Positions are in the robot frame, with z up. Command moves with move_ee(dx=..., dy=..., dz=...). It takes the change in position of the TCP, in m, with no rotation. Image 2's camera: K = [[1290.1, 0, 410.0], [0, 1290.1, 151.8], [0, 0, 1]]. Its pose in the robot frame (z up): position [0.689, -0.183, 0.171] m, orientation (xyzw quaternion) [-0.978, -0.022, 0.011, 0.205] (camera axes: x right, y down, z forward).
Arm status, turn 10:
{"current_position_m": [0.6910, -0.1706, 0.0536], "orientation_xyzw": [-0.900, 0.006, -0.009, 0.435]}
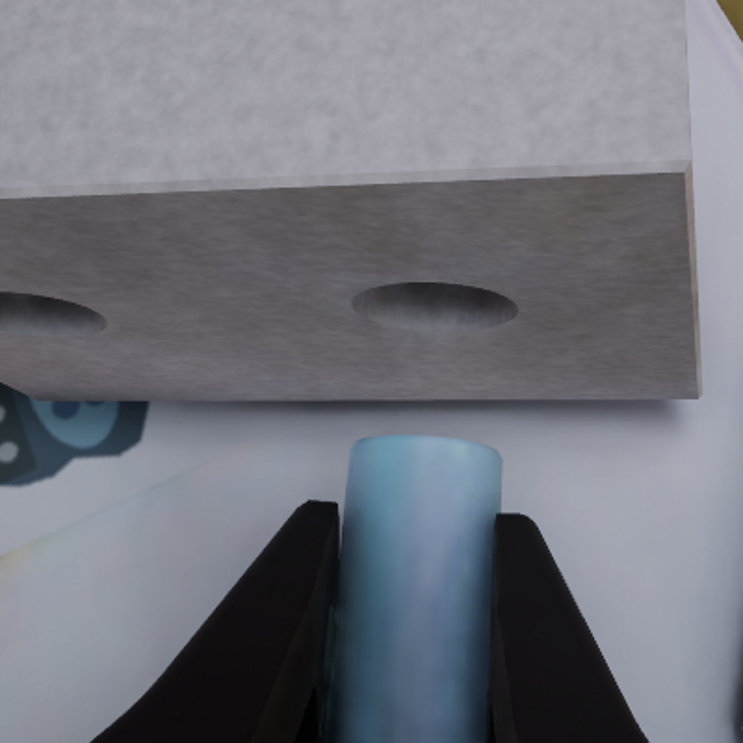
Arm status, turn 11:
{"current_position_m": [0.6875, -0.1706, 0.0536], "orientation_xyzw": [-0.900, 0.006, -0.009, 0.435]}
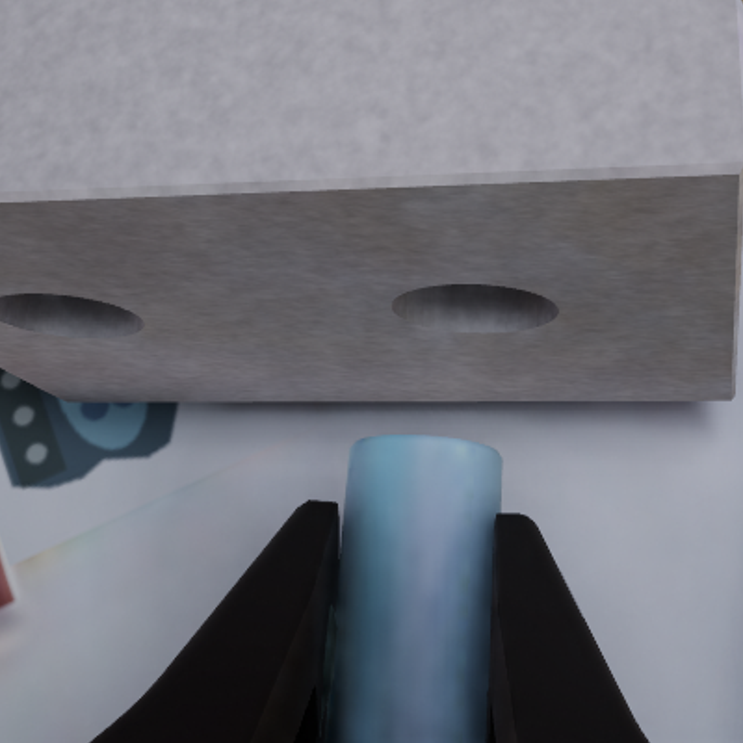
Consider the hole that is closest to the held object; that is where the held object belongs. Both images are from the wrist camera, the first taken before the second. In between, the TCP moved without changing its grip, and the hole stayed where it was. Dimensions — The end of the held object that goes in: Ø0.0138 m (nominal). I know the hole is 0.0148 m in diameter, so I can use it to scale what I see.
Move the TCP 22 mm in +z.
move_ee(dx=0.0000, dy=0.0000, dz=0.0220)
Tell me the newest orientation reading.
[-0.900, 0.006, -0.009, 0.435]
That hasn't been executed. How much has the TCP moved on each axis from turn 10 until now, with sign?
[-0.0035, 0.0000, 0.0000]
